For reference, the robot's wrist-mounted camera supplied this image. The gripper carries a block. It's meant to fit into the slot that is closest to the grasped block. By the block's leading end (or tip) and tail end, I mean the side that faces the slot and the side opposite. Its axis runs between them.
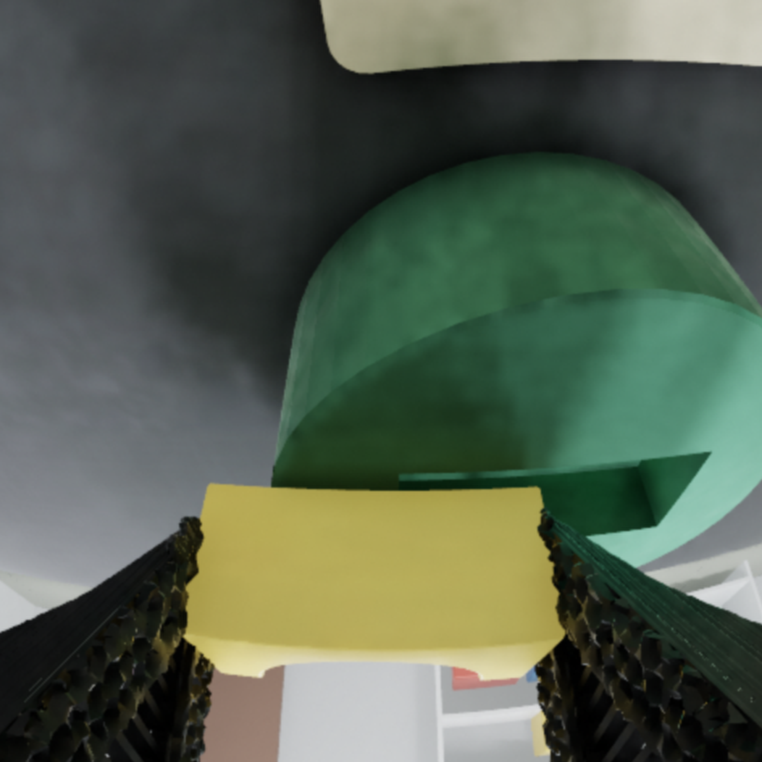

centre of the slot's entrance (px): (551, 508)
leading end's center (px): (373, 525)
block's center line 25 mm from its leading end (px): (371, 650)
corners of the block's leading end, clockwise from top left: (208, 480), (539, 484), (508, 551), (238, 548)
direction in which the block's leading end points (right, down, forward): [0.02, -0.63, 0.78]
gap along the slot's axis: 0.5 mm
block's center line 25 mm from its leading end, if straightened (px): (372, 650)
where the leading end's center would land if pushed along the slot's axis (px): (373, 522)
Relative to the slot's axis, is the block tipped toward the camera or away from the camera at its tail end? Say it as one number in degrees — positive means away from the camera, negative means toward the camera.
0
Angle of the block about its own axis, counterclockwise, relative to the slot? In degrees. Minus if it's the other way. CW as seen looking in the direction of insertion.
-1
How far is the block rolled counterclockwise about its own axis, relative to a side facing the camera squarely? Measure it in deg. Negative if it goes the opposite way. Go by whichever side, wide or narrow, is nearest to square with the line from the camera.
0
